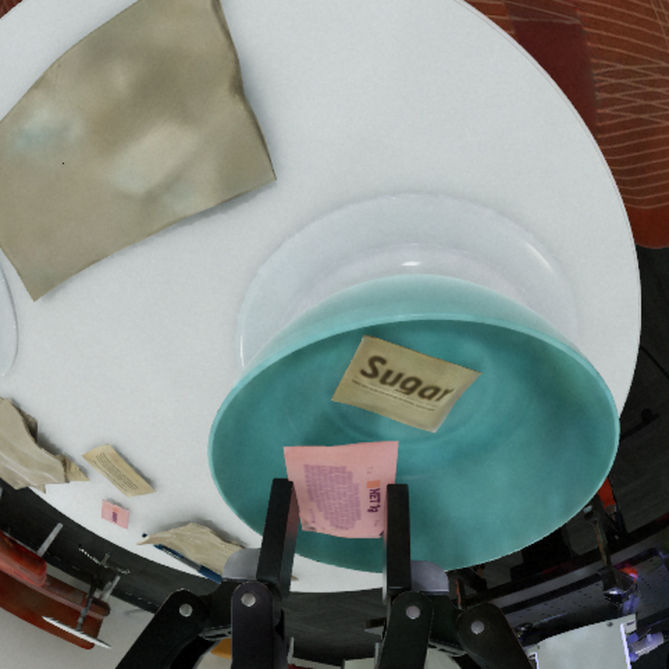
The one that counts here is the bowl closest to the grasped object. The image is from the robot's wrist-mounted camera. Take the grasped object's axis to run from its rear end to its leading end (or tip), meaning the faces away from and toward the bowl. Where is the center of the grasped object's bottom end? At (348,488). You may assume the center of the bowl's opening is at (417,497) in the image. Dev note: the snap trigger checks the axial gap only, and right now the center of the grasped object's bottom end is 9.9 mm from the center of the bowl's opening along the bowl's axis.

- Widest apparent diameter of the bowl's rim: 404 px
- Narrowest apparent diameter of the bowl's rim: 249 px
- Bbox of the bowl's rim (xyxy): [212, 320, 614, 572]
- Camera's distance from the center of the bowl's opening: 16.6 cm
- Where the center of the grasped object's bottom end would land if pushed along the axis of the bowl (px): (350,466)
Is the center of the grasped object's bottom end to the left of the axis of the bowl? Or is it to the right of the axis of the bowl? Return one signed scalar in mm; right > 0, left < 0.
-25.6
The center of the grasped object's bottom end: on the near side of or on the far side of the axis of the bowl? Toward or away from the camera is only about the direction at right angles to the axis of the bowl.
Near side
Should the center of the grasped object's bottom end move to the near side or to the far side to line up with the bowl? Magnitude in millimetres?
22.2 mm to the far side
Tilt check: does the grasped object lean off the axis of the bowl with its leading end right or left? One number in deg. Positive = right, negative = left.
0.0
